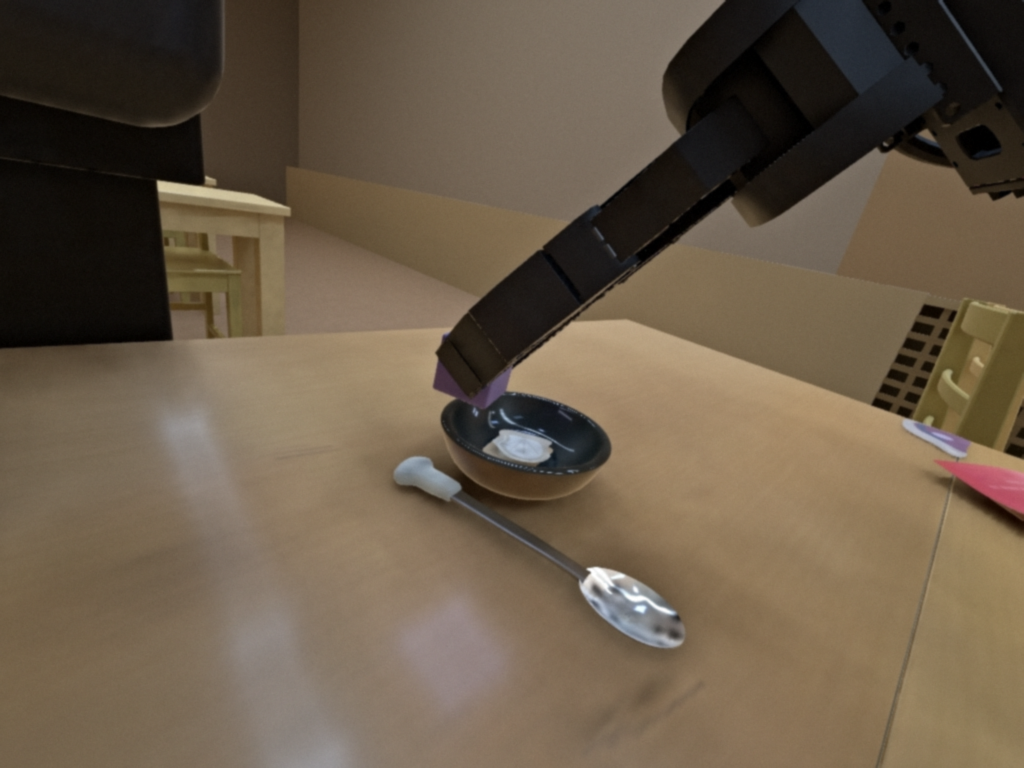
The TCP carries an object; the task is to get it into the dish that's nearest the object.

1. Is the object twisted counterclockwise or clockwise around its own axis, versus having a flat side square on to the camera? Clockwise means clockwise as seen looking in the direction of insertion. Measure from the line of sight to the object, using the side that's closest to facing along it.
clockwise

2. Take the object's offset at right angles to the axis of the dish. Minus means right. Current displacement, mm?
33 mm

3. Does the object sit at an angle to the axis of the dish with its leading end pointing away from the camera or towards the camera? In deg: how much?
away, 2°

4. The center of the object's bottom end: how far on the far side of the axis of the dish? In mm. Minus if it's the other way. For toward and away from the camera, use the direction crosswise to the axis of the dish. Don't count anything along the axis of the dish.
-14

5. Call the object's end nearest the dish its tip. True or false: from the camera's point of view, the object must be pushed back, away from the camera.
True
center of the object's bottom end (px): (470, 390)
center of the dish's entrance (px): (526, 424)
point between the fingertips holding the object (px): (470, 366)
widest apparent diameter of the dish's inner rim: 155 px
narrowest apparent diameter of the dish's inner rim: 68 px
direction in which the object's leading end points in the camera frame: [-0.24, 0.89, 0.39]
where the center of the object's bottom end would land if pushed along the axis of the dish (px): (464, 425)
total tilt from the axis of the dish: 4°
